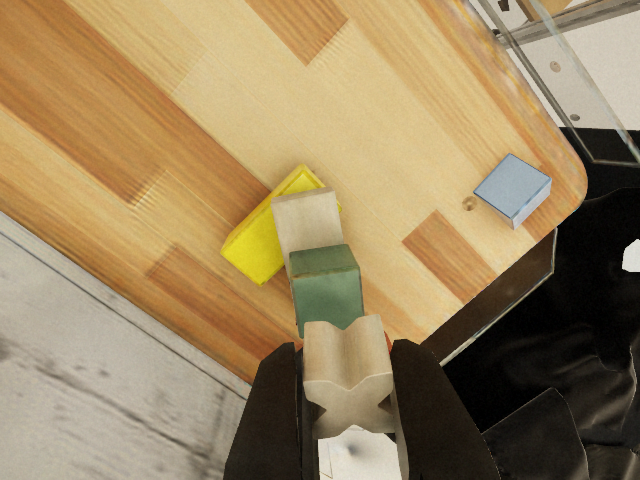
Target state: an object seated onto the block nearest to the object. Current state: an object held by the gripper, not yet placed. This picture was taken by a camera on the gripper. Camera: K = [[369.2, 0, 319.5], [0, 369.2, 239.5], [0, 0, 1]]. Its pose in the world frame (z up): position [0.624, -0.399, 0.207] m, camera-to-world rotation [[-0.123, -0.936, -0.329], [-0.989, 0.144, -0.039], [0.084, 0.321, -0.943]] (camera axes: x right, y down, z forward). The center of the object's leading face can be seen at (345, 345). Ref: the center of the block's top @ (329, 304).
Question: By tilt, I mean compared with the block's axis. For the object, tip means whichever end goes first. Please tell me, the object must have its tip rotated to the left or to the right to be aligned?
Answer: To the left.
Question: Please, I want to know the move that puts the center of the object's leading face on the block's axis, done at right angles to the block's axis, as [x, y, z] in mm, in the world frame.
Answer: [0.1, 2.2, 0.0]
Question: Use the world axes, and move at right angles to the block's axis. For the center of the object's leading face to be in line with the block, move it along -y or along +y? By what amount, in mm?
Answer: 2 mm +y
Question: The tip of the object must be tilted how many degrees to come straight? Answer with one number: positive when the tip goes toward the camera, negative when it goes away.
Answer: -8°
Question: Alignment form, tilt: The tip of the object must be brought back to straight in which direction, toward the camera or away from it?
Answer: The tip must be brought back 8° away from the camera.
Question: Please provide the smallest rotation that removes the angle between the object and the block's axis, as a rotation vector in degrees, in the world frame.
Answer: [5, 8, 0]
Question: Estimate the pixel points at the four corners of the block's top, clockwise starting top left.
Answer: (288, 276), (360, 266), (366, 330), (299, 340)
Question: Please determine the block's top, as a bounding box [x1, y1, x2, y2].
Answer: [288, 266, 366, 340]
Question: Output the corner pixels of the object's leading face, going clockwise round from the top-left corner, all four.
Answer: (303, 320), (379, 313), (383, 368), (313, 375)
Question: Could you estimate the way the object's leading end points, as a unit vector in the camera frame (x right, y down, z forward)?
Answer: [-0.01, -0.46, 0.89]
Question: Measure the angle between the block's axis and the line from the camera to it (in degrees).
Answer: 29
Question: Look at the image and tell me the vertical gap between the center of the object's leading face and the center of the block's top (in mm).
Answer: 29
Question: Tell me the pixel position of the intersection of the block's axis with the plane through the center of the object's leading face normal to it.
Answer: (338, 346)
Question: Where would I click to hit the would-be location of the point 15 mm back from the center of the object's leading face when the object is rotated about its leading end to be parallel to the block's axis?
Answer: (352, 375)
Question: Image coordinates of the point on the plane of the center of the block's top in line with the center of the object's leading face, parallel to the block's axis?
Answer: (334, 304)
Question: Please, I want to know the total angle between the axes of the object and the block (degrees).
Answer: 10
